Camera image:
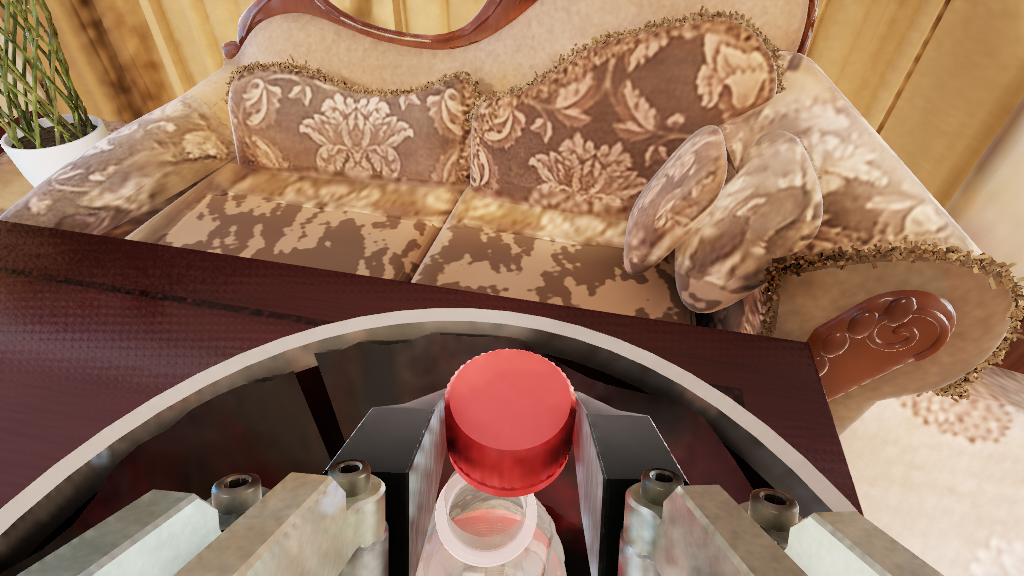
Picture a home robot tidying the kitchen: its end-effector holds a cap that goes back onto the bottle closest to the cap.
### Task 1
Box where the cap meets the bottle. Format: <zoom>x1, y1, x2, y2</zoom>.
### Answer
<zoom>380, 286, 670, 576</zoom>
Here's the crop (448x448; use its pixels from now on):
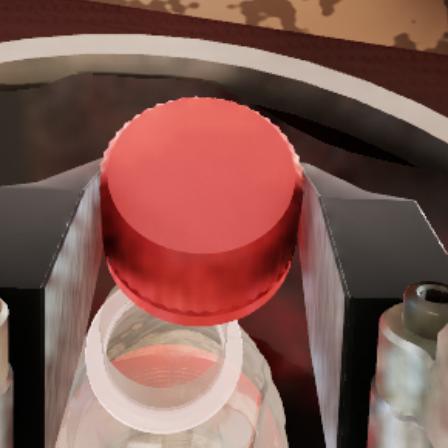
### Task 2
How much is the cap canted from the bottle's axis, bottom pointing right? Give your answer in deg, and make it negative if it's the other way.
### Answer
0
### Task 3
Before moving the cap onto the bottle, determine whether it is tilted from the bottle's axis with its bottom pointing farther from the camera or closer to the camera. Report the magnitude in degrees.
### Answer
0 deg
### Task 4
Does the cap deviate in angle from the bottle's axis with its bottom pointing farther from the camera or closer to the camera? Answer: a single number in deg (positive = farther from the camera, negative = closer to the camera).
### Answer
0
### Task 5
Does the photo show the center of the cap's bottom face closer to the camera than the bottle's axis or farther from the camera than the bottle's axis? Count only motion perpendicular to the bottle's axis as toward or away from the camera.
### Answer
closer
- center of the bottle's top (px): (164, 346)
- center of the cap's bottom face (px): (198, 234)
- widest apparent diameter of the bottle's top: 160 px
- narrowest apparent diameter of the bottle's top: 155 px
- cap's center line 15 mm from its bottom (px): (201, 178)
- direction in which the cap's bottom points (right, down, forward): [-0.03, 0.74, 0.67]
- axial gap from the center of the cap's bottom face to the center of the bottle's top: 49.2 mm
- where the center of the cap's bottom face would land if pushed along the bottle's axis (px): (194, 367)
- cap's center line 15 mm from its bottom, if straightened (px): (200, 178)
